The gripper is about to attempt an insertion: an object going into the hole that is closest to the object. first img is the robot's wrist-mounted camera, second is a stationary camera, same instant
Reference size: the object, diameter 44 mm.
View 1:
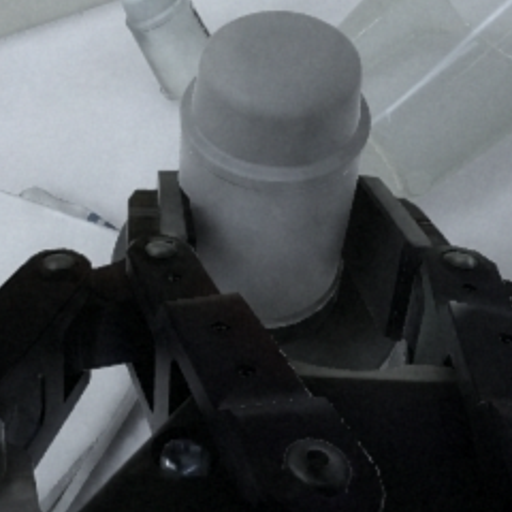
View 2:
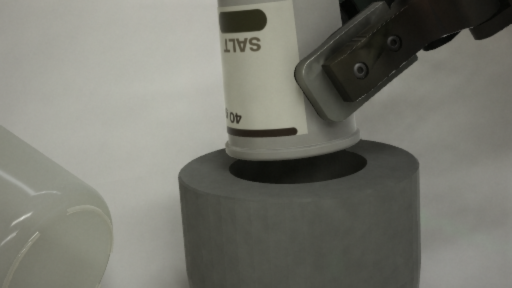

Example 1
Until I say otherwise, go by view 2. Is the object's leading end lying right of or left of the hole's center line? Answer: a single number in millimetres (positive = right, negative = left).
-1.1

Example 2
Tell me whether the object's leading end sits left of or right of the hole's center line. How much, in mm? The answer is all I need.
Left, 1.1 mm

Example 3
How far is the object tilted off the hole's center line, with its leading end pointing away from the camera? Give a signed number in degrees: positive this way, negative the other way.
-3

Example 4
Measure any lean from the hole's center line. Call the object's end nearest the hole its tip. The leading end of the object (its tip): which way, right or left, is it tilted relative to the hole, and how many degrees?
Right, 3°
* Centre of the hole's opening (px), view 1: [251, 268]
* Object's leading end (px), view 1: [254, 253]
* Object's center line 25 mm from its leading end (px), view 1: [262, 195]
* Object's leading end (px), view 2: [293, 146]
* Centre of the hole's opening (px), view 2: [297, 164]
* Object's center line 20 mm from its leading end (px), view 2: [287, 85]
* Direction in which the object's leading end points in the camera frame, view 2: [0.11, 0.98, 0.18]
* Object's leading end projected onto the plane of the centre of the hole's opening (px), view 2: [294, 164]
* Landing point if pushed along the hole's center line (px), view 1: [253, 265]
